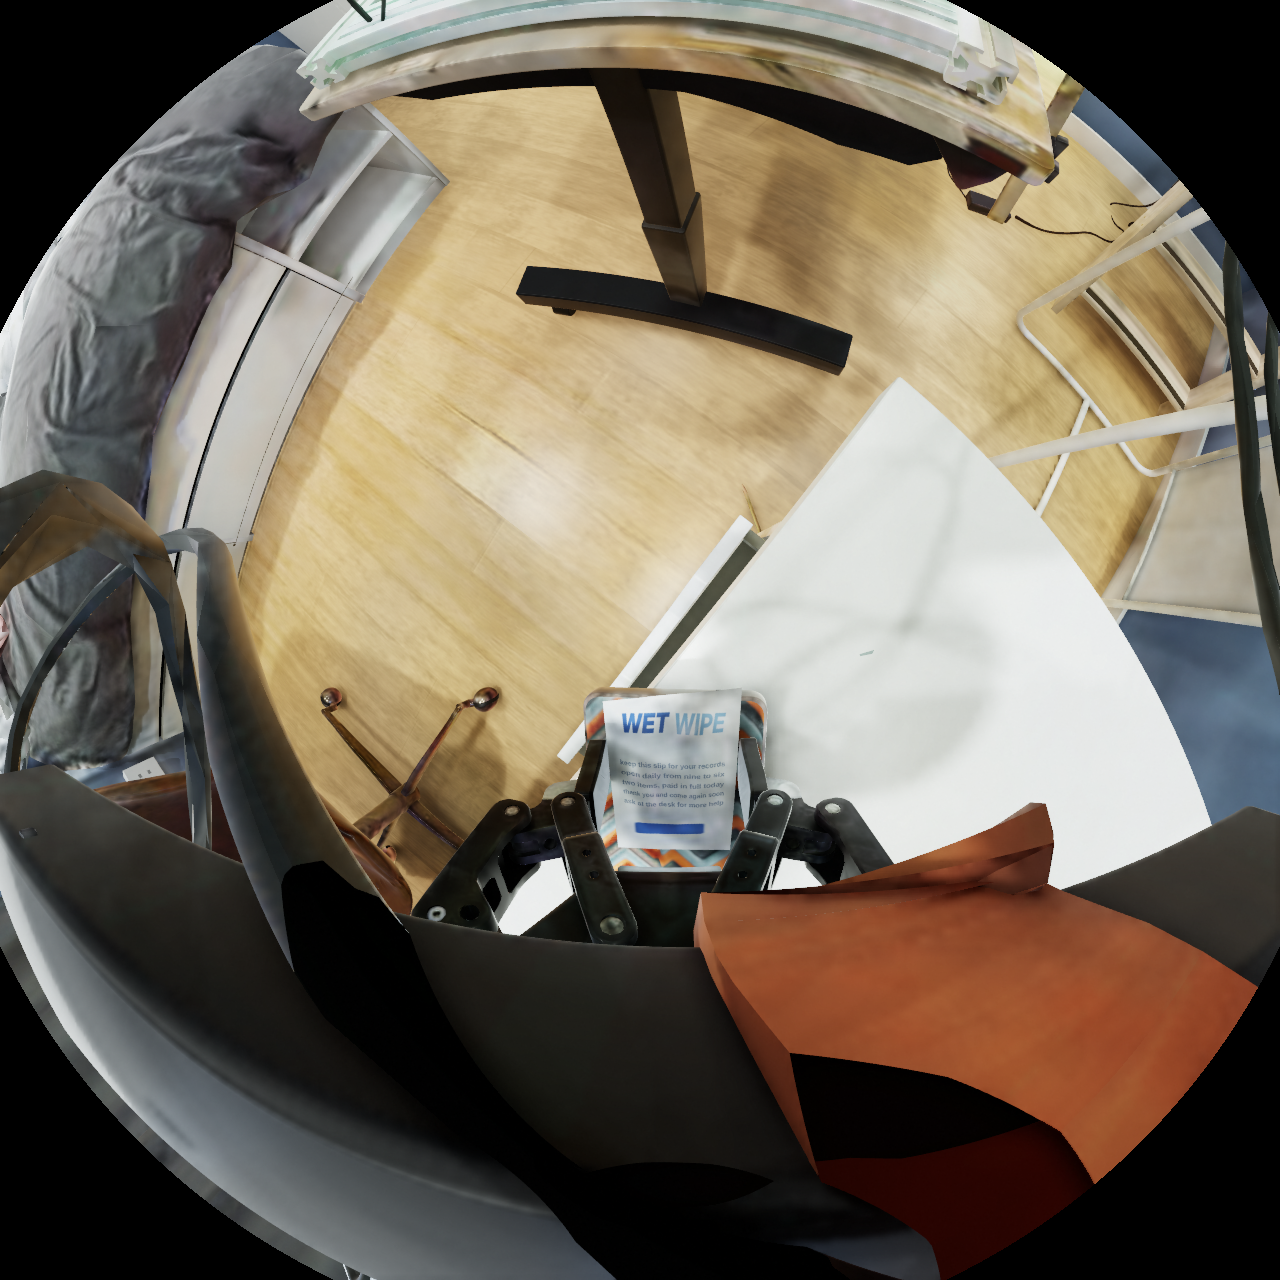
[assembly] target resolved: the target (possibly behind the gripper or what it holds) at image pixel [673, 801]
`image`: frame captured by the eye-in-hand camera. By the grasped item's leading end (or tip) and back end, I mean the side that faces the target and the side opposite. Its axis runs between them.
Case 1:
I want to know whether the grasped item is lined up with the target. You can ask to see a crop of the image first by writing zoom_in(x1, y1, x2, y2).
zoom_in(470, 520, 900, 950)
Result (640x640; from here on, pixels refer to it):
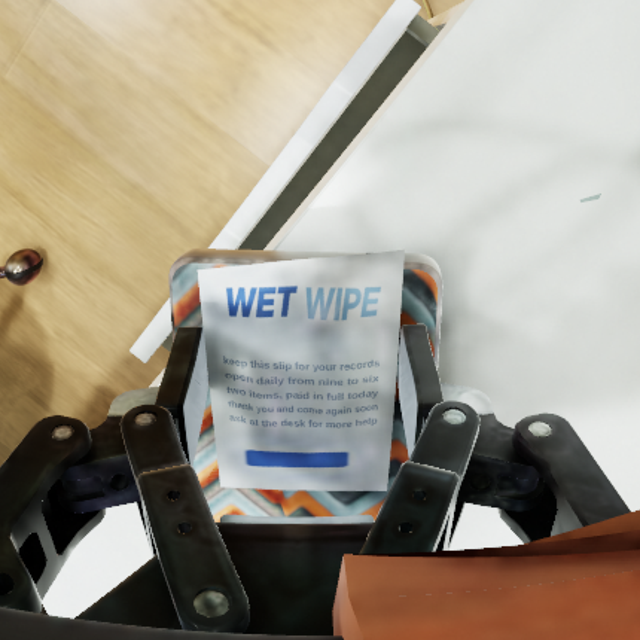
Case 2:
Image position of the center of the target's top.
[302, 418]
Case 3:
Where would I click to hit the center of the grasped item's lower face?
[301, 386]
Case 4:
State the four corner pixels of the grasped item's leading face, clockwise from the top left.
[196, 256], [403, 257], [387, 489], [220, 485]
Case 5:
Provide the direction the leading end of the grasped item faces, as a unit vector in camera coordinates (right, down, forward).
[0.11, -0.37, 0.92]
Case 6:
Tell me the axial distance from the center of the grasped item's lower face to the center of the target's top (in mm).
10.1 mm
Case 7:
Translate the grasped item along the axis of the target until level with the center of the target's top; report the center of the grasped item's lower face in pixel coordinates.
[306, 371]
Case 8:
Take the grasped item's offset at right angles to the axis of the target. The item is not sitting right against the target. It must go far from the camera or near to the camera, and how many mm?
Far from the camera, by 16.7 mm.
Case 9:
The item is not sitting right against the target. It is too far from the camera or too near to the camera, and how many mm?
Too near to the camera, by 16.7 mm.
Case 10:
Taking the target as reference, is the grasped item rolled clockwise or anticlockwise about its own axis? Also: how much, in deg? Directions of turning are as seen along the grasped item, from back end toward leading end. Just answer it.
0°
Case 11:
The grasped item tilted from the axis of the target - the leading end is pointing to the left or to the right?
Left
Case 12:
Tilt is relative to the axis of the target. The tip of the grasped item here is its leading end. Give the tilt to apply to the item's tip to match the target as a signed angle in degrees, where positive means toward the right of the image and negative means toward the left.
+6°
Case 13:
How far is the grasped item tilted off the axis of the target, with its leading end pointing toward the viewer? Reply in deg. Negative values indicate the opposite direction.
+9
